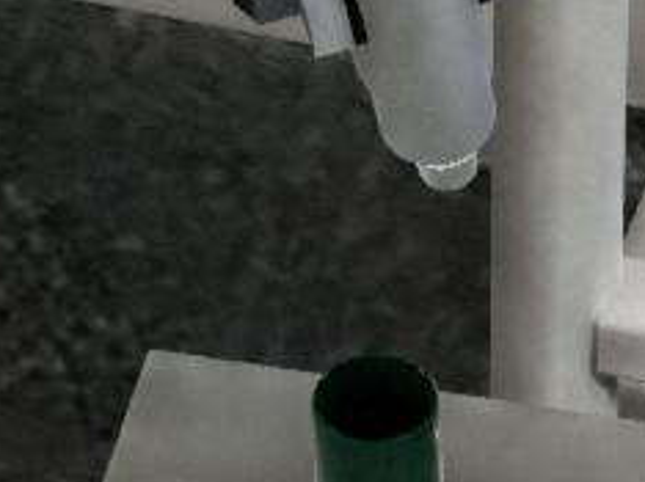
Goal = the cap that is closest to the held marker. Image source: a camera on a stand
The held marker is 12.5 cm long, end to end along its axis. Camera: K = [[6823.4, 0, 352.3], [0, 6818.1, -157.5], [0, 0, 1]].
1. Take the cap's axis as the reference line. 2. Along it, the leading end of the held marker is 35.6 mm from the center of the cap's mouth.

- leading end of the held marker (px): (452, 184)
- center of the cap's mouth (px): (375, 398)
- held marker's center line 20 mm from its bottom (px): (433, 96)
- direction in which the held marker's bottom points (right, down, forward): [0.12, 0.56, 0.82]
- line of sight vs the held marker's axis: 32°
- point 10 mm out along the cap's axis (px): (374, 342)
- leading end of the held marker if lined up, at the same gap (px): (372, 195)
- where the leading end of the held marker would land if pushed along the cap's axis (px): (453, 388)
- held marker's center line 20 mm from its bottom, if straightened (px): (452, 64)

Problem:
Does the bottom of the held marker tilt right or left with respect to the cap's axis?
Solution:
right

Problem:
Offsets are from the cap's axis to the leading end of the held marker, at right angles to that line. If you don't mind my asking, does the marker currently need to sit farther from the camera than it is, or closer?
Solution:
closer

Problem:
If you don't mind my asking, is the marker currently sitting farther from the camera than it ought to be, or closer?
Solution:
farther

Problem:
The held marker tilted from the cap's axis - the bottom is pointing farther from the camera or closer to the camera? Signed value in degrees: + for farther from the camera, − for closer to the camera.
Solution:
14

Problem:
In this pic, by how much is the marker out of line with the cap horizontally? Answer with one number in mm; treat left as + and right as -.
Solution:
-9.7 mm

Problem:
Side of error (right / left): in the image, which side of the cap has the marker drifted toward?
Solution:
Right
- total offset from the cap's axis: 9.9 mm
